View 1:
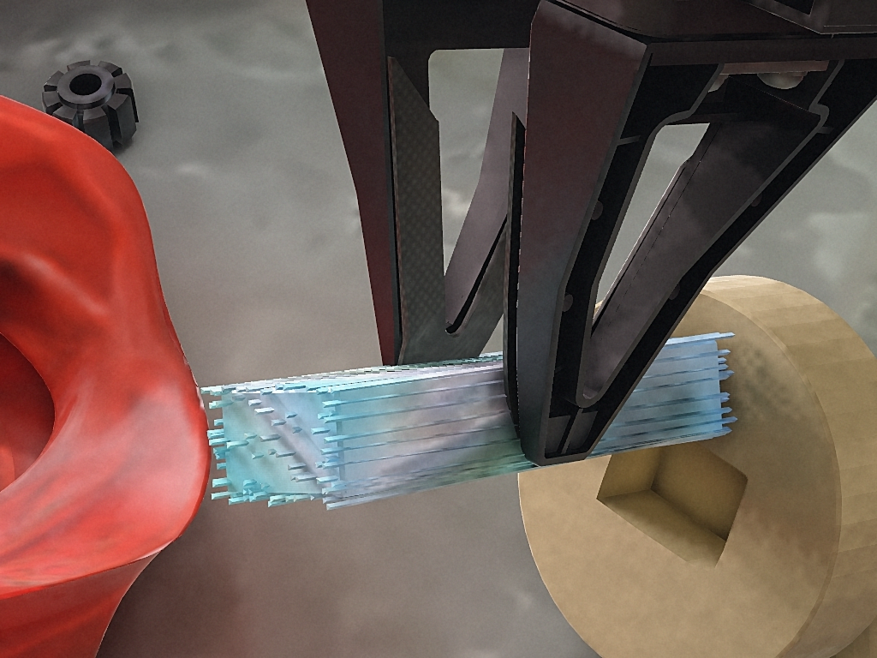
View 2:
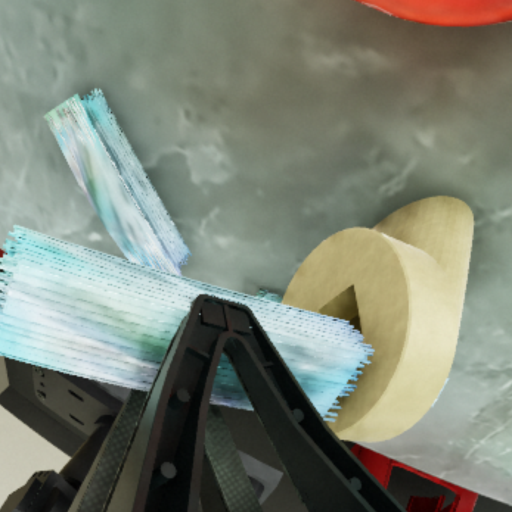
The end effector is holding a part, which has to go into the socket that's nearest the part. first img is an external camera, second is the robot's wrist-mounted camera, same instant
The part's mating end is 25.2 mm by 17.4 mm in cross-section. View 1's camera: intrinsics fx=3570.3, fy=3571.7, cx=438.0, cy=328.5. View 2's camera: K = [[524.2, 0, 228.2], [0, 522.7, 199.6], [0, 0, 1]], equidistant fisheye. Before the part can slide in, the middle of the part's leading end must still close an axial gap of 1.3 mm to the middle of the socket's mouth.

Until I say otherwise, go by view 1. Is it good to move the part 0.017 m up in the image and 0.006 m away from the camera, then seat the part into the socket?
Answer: No. That move goes the wrong way. Twist the part 29° clockwise, as seen from its rear end. Move the part 0.017 m down in the image and 0.006 m away from the camera. Then push it straight in.
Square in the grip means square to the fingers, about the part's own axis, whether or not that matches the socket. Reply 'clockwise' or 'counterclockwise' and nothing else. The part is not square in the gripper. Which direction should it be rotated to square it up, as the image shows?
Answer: clockwise
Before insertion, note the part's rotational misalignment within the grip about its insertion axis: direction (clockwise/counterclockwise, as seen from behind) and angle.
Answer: Counterclockwise, 24°
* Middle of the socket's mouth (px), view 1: [671, 488]
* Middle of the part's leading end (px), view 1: [678, 385]
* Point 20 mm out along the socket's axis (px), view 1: [595, 502]
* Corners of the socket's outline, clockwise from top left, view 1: [631, 399], [750, 476], [712, 579], [595, 500]
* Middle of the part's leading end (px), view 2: [344, 372]
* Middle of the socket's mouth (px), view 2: [330, 329]
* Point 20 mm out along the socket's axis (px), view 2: [278, 316]
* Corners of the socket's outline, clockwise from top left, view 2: [301, 322], [353, 282], [363, 338], [307, 374]
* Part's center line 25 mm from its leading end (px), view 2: [272, 358]
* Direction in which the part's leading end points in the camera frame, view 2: [0.87, 0.32, 0.38]
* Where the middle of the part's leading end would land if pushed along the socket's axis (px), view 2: [347, 373]
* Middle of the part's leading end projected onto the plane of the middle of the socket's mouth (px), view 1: [683, 384]
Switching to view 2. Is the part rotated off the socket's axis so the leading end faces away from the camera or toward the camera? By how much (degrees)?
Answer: 0°
